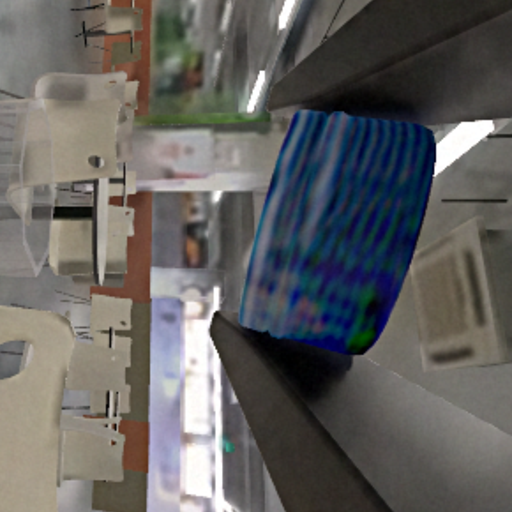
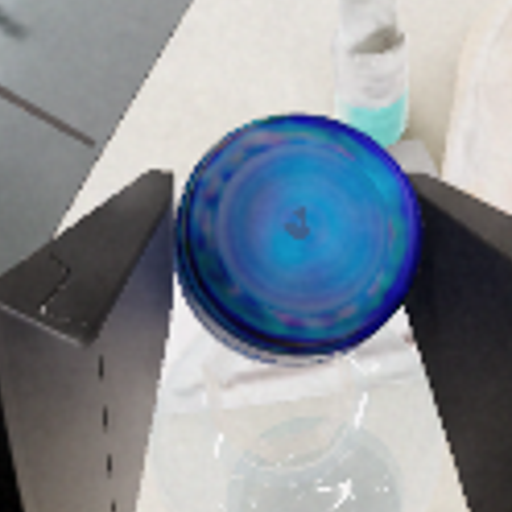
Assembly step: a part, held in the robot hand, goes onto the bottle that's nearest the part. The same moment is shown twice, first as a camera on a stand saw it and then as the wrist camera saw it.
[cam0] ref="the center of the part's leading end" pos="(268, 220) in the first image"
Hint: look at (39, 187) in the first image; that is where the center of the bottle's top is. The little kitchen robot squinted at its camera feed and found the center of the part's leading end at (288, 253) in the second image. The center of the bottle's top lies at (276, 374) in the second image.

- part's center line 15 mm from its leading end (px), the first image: (391, 244)
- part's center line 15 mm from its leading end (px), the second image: (303, 227)
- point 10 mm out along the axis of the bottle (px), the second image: (270, 355)
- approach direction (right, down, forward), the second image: [0.19, 0.56, 0.80]
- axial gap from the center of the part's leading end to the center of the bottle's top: 33 mm
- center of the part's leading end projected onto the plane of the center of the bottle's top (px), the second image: (303, 336)
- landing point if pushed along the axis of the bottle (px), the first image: (47, 218)

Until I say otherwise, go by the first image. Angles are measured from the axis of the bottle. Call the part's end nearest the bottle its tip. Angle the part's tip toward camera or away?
toward

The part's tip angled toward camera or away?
away

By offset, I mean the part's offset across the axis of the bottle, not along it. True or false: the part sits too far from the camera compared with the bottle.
True

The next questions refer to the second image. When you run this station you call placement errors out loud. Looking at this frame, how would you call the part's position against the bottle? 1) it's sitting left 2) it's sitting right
2

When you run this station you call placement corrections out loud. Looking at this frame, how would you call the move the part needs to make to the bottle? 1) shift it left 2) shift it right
1
